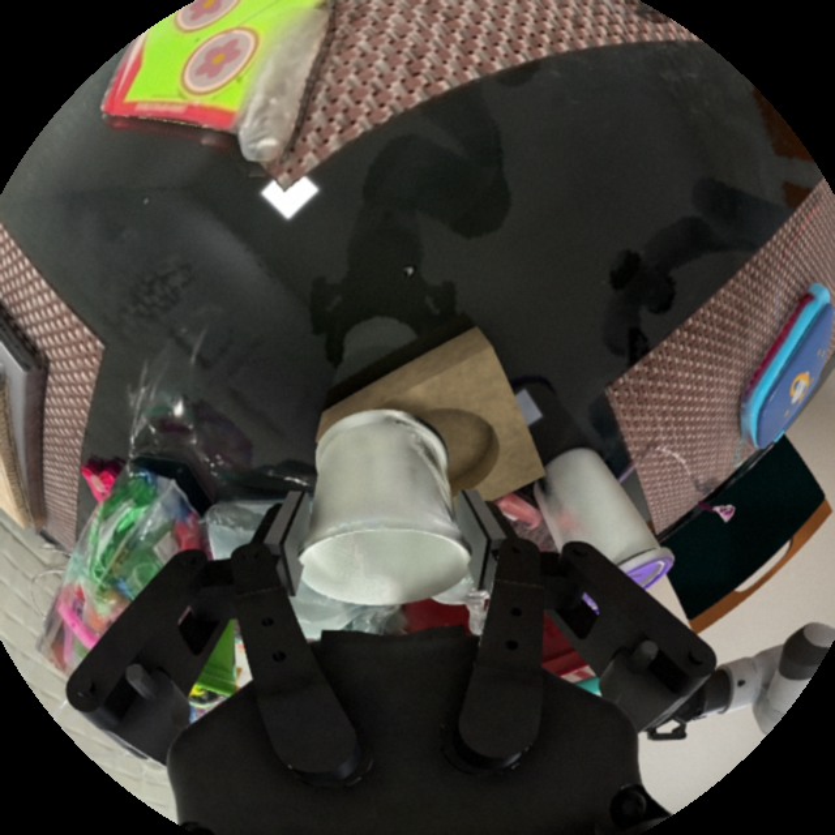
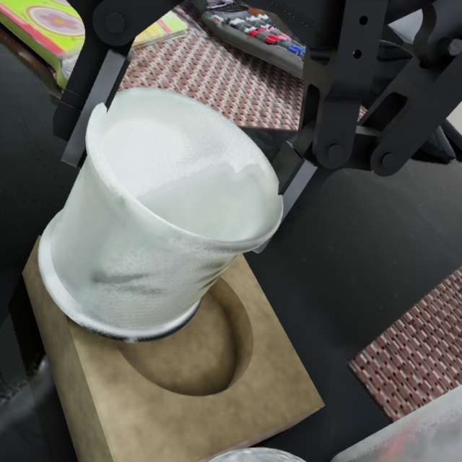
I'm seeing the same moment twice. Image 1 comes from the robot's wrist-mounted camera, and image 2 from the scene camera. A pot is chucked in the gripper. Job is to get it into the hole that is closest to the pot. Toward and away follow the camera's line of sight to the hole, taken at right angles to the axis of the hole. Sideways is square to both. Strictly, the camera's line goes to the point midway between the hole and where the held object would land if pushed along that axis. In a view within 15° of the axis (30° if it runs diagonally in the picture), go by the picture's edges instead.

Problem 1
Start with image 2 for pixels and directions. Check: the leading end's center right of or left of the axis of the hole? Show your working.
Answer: Leading end at x=124, y=268, hole at x=184, y=317
Gap along the axis ≈ 7.1 mm
Pushed straight in, it lands at x=118, y=278
Its miss has a component of 76.3 px left
Scale that way ≈ 2.51 px/mm
Offset = 76.3 / 2.51 = 30.4 mm
So: left
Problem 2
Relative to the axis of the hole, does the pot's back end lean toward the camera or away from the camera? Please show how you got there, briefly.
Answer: If it were straight, the pot would be seen about 42° from end-on
It's seen about 40° from end-on
Its back end leans 42 - 40 = 2° toward the camera, so its leading end points away from the camera
So: toward
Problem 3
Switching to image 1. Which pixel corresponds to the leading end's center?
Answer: x=382, y=461
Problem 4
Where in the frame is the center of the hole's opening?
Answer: x=439, y=460
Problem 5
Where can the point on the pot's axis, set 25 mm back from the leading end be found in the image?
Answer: x=382, y=501
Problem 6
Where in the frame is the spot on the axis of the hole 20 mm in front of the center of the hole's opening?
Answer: x=445, y=487
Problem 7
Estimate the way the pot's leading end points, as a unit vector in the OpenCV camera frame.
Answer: [-0.08, -0.60, 0.80]
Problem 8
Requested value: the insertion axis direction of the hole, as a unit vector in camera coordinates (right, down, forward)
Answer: [-0.09, -0.57, 0.81]
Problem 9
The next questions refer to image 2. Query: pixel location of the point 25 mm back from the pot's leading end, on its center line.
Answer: x=150, y=229
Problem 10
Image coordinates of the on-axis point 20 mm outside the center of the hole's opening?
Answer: x=208, y=291
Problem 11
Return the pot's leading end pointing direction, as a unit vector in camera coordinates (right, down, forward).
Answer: [-0.50, 0.59, 0.63]
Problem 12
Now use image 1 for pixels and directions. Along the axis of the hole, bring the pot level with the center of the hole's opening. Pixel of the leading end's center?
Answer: x=382, y=451
